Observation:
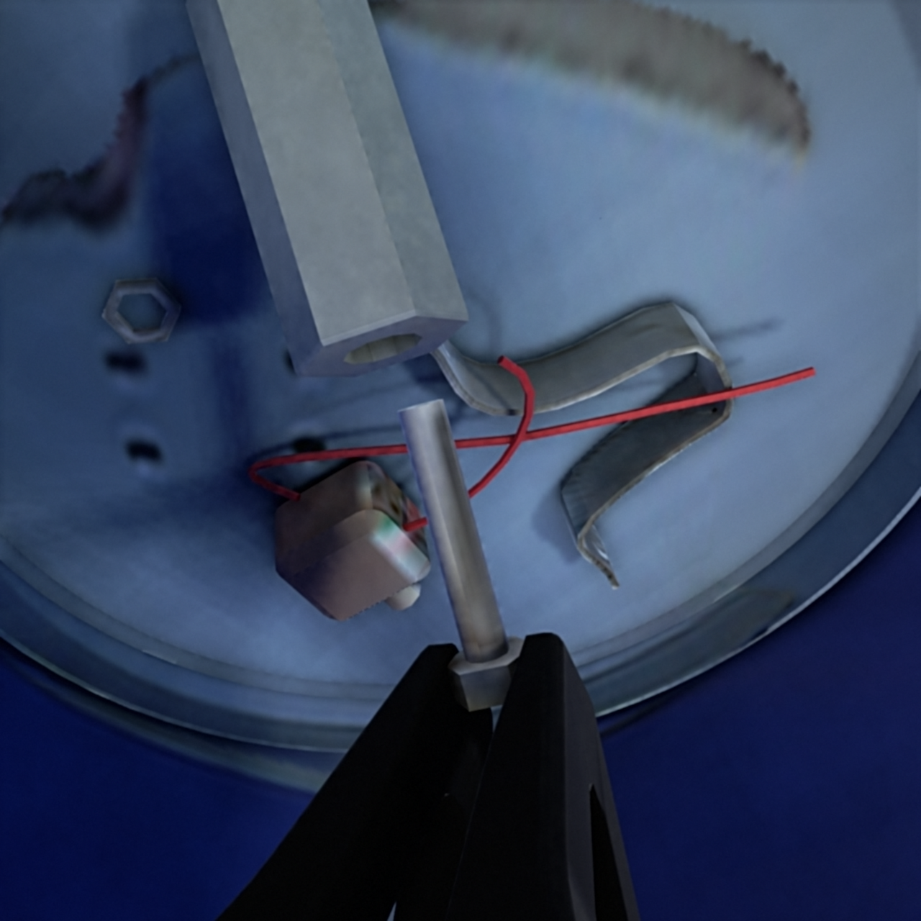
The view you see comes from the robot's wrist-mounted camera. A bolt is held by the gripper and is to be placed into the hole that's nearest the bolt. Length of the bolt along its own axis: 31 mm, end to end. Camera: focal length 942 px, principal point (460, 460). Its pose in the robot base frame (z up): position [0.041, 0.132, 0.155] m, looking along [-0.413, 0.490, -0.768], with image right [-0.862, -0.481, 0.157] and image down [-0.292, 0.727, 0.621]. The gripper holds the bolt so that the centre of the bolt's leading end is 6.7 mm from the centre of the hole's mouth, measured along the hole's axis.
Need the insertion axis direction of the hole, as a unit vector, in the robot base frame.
[0.49, -0.49, -0.72]
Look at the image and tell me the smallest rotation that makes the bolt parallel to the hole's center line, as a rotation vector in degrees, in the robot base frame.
[11, 8, 2]
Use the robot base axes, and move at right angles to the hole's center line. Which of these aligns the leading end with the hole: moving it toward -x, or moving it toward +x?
+x
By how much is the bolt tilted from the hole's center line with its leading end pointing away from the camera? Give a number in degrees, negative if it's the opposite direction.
-14
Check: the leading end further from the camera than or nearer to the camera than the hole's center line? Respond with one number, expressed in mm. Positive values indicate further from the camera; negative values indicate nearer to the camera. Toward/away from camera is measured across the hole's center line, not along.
0.1
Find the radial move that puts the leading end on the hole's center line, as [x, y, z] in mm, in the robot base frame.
[1.4, 1.2, 0.2]
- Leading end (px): (420, 405)
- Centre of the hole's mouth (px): (383, 349)
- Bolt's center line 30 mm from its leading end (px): (495, 680)
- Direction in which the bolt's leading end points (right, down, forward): [-0.26, -0.96, -0.12]
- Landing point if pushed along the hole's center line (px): (400, 343)
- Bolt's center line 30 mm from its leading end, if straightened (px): (510, 694)
